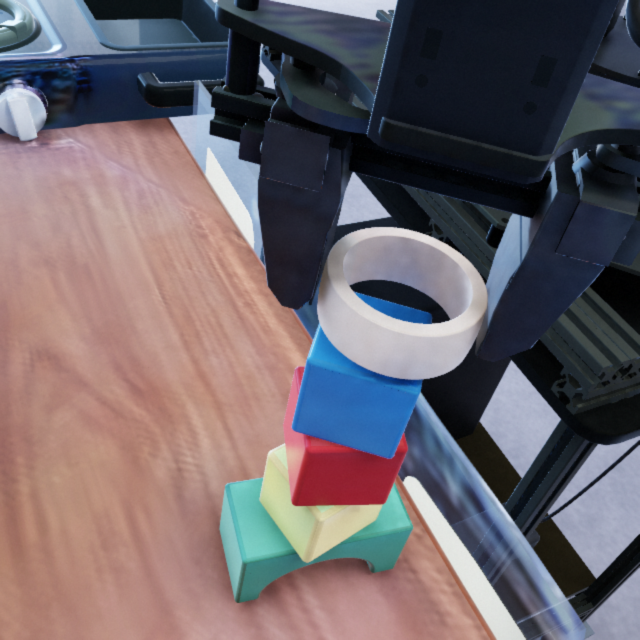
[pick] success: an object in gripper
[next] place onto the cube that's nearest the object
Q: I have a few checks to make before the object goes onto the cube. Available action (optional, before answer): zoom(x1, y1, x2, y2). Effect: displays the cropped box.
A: zoom(230, 210, 510, 490)
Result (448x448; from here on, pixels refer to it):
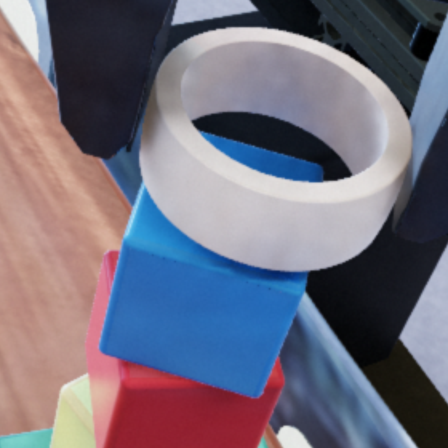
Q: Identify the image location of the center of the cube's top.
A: (230, 198)
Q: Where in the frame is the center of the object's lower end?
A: (261, 177)
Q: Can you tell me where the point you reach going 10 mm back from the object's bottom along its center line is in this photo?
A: (276, 130)
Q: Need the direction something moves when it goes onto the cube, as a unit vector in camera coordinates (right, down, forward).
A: [-0.17, 0.72, 0.67]
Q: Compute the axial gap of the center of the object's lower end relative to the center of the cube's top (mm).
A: 2.7
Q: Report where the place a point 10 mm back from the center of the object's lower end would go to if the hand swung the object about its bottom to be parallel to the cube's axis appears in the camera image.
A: (277, 131)
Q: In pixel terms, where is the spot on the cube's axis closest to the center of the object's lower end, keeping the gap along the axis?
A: (234, 186)
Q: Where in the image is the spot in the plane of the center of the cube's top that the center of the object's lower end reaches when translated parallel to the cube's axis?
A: (257, 189)
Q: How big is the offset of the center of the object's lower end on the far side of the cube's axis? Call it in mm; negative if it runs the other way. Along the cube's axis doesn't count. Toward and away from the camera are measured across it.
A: 4.1
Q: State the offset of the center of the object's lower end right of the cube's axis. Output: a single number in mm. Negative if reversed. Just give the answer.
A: 3.8
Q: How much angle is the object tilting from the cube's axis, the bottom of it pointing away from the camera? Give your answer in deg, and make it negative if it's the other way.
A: -1
